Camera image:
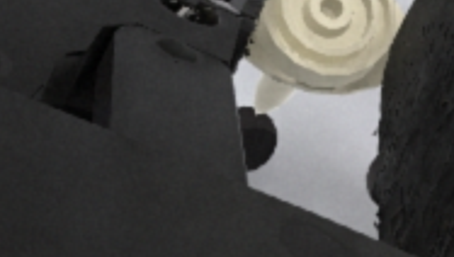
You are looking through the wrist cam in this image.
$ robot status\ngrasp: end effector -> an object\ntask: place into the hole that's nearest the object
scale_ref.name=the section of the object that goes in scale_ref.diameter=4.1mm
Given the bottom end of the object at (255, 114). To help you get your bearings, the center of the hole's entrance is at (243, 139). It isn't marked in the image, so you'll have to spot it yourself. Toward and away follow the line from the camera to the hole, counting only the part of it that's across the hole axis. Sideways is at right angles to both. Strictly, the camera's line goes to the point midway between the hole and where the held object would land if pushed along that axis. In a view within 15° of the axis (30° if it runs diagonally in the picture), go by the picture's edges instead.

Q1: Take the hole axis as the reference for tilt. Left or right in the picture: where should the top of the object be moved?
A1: Left
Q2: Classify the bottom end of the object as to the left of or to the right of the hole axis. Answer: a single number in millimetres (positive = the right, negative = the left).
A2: 3
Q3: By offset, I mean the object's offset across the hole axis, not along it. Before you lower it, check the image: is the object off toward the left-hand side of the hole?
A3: No
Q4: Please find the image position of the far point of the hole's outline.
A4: (230, 109)
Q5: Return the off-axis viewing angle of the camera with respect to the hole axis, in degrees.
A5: 18°
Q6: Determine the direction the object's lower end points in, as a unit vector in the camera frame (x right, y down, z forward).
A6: [-0.32, 0.46, 0.83]
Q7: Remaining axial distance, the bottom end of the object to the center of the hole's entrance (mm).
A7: 12 mm
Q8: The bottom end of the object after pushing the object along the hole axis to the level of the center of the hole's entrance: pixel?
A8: (265, 137)
